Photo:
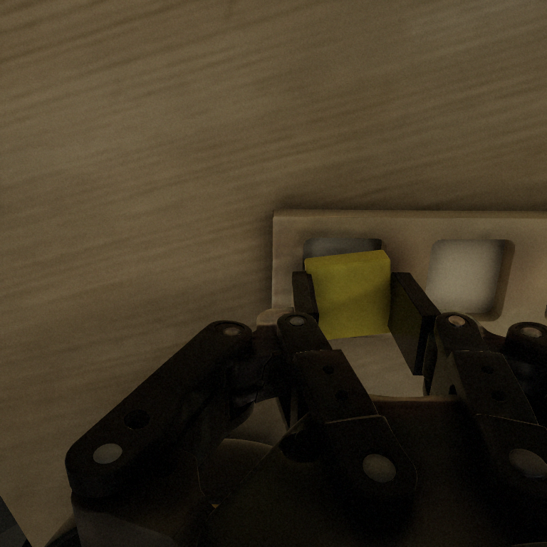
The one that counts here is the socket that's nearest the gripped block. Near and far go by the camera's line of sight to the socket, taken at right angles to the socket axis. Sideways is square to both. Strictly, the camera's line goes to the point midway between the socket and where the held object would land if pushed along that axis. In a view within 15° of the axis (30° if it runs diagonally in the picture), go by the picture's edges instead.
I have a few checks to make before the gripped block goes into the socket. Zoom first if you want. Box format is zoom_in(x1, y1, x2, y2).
zoom_in(260, 230, 420, 390)
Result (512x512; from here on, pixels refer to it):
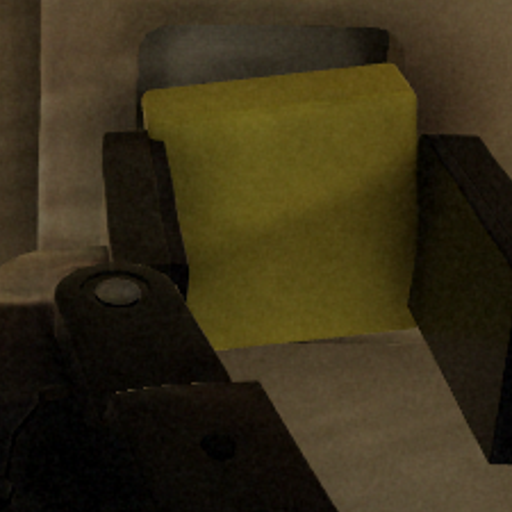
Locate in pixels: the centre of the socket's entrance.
(263, 160)
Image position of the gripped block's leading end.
(274, 191)
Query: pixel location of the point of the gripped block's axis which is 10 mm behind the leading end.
(288, 227)
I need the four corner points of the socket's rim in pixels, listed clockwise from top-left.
(138, 23), (408, 27), (380, 289), (128, 285)
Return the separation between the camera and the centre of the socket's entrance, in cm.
18.9 cm
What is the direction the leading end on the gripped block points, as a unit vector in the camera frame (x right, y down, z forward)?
[-0.02, -0.39, 0.92]
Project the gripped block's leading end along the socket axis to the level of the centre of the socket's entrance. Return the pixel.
(264, 163)
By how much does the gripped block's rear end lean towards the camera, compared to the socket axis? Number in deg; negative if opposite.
-3
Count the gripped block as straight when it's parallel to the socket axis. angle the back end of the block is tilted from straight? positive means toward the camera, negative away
-3°
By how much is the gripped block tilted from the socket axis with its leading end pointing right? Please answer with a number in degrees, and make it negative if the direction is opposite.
0
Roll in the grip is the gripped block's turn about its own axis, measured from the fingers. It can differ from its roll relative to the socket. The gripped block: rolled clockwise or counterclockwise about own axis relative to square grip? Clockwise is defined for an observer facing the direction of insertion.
Counterclockwise
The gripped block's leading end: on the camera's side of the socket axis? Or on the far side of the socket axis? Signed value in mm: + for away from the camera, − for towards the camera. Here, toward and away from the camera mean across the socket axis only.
0
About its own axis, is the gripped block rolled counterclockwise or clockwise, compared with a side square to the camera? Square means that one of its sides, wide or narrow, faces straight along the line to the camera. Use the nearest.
Clockwise
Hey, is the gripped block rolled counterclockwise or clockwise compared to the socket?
Counterclockwise
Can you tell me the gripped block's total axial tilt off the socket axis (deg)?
3
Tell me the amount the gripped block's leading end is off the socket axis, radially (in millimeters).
0
